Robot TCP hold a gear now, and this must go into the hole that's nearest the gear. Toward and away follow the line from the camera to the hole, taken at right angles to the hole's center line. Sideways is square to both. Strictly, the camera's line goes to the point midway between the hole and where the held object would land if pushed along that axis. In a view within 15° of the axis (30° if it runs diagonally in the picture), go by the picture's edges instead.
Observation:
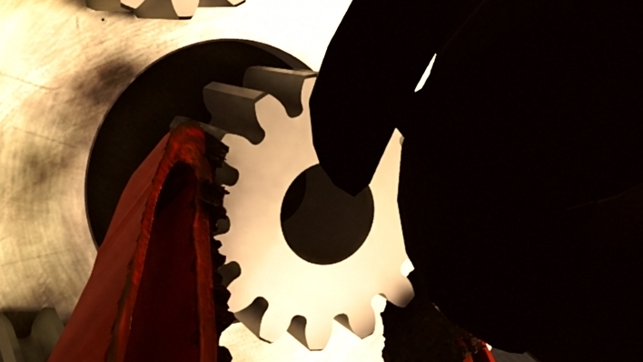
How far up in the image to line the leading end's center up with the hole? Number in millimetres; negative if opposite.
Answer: -2.8
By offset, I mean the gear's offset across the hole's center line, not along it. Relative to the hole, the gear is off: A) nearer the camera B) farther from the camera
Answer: B
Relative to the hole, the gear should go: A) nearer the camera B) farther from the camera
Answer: A
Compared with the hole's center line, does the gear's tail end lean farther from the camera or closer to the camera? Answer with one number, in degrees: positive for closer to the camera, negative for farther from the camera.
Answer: 1.1
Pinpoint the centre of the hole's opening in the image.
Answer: (228, 182)
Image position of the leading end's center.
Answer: (266, 184)
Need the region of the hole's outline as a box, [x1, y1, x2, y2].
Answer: [90, 40, 354, 323]
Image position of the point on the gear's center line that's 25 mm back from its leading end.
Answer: (327, 213)
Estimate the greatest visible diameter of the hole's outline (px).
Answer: 287 px
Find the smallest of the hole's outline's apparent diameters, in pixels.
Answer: 261 px
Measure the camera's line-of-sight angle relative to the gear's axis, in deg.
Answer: 24.1°
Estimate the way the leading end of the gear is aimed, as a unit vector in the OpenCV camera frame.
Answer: [-0.33, -0.05, 0.94]
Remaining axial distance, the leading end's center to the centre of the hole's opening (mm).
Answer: 2.0 mm
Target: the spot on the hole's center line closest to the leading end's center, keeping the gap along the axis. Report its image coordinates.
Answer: (232, 185)
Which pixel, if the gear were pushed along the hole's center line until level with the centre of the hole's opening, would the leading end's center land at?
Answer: (262, 182)
